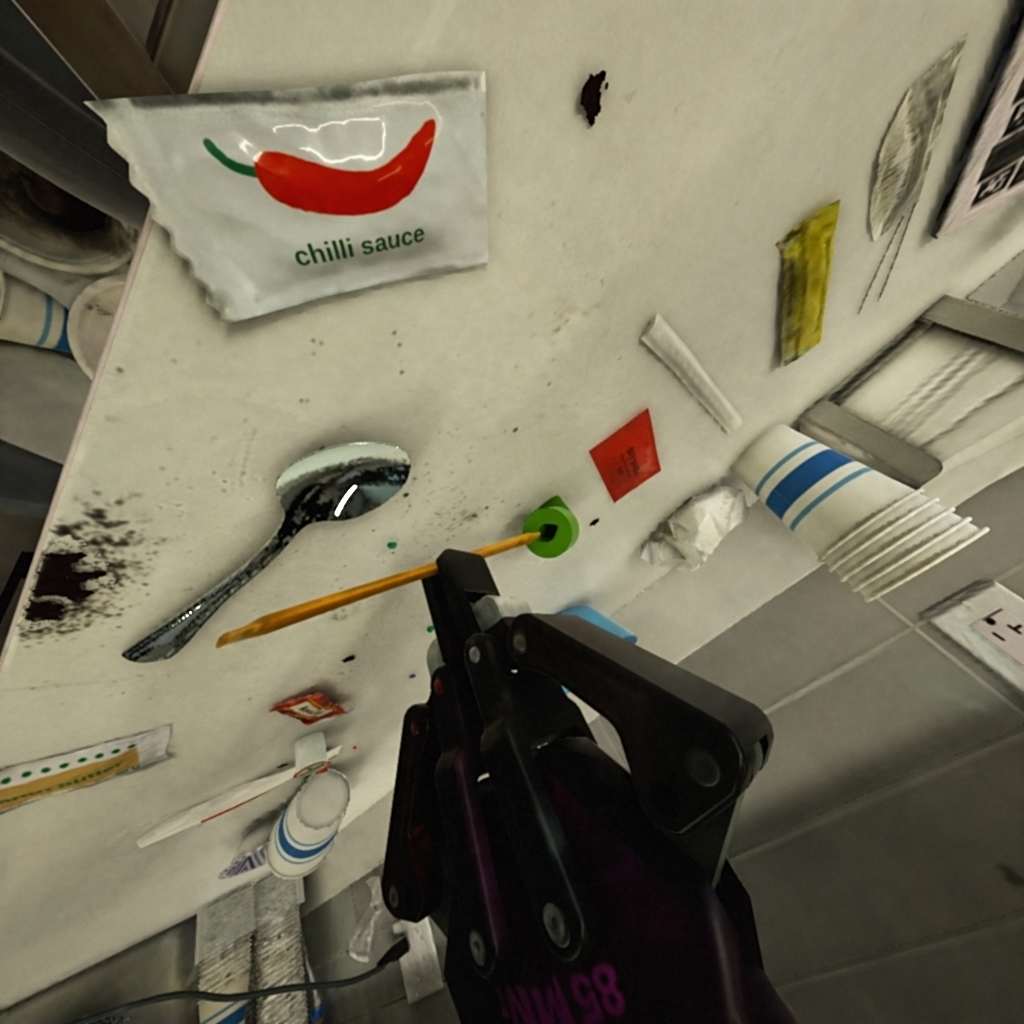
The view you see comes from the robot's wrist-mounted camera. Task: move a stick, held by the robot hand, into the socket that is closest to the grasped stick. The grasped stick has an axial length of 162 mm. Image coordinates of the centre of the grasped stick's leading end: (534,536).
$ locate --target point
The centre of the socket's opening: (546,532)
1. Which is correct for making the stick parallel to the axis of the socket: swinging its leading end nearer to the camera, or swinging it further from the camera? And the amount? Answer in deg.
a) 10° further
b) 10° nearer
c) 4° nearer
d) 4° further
a
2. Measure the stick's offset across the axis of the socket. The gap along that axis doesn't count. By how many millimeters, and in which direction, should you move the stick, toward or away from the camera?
5 mm toward the camera
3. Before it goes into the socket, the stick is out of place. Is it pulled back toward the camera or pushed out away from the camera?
Pushed out
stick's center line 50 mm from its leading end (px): (491,550)
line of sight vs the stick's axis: 27°
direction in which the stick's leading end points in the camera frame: [0.48, -0.08, 0.87]
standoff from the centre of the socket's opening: 11 mm
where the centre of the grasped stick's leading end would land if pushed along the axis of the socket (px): (539,534)
